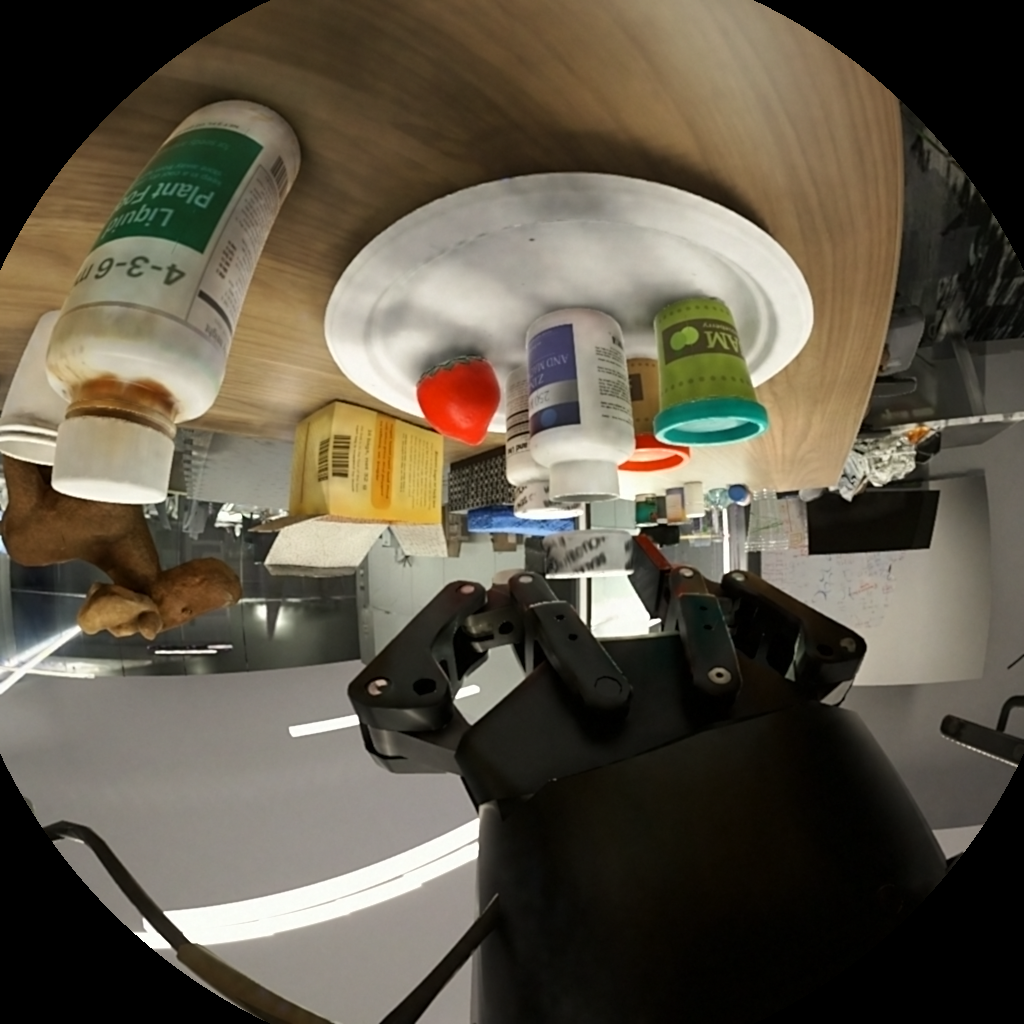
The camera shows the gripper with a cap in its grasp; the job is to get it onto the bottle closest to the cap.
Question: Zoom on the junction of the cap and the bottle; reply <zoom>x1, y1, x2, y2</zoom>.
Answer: <zoom>510, 470, 660, 620</zoom>
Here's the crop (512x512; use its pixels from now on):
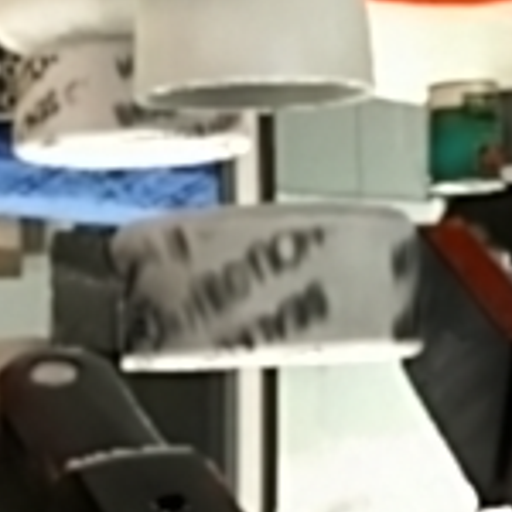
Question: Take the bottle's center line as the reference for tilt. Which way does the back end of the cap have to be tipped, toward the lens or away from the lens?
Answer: Away from the lens
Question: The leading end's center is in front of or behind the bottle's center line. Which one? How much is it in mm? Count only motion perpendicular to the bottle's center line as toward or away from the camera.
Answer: Can't tell exactly from this view: probably between 7.0 mm in front and 7.0 mm behind. I'd look again from closer, or from another side.
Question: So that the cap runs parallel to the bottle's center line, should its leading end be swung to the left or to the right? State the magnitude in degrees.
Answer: right, 1°
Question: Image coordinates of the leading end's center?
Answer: x=263, y=221
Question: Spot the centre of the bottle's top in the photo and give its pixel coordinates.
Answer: x=255, y=97
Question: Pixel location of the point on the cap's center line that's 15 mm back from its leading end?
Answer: x=268, y=340
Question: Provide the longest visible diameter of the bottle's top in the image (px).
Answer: 242 px
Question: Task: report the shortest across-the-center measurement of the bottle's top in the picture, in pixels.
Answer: 31 px
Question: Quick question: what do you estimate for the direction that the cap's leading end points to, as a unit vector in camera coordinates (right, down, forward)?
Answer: [-0.02, -0.98, 0.18]
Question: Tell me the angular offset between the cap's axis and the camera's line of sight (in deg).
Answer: 83°
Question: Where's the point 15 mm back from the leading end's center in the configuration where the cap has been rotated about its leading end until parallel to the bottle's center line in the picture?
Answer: x=265, y=340
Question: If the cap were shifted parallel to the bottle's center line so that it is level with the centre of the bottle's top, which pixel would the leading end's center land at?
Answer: x=259, y=99
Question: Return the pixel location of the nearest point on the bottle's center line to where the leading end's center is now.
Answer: x=259, y=220
